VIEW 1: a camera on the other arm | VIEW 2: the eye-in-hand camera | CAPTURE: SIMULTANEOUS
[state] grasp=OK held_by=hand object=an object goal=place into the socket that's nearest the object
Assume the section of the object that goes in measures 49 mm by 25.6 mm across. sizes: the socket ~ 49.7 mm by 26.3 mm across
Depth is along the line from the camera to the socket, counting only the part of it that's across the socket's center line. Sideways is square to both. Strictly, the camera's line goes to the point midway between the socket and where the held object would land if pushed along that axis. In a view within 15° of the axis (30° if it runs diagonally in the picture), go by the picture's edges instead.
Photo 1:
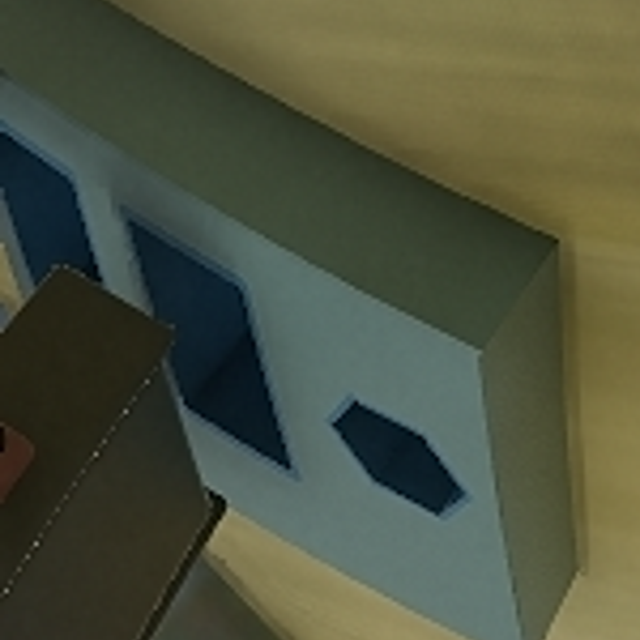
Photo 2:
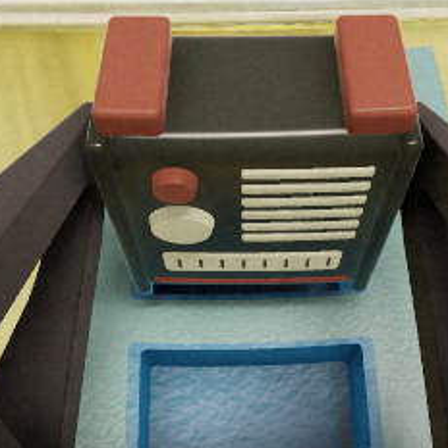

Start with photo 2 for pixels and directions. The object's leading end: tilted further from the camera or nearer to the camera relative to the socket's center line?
nearer
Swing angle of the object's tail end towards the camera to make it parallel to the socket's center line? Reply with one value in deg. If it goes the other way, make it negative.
4
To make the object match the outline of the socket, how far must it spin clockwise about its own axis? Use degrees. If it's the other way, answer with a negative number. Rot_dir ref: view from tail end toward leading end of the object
-1
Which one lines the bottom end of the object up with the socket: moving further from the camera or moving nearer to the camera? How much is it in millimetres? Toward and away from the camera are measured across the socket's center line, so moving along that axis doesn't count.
5 mm further
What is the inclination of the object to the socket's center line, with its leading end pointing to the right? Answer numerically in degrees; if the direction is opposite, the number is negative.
1
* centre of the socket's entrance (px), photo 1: [210, 353]
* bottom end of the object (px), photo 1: [149, 387]
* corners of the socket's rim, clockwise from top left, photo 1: [126, 216], [242, 288], [294, 473], [185, 407]
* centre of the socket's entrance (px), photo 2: [248, 243]
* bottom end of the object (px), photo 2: [250, 245]
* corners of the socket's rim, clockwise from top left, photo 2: [147, 195], [344, 191], [355, 288], [142, 293]
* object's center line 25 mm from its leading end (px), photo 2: [252, 192]
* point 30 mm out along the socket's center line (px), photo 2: [251, 190]
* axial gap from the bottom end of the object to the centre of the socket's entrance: 12 mm
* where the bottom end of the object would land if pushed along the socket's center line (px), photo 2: [249, 263]
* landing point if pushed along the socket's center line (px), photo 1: [187, 339]
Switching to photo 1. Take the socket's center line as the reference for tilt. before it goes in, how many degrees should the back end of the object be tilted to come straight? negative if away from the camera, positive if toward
-3°
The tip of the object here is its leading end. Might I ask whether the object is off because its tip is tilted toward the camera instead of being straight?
No
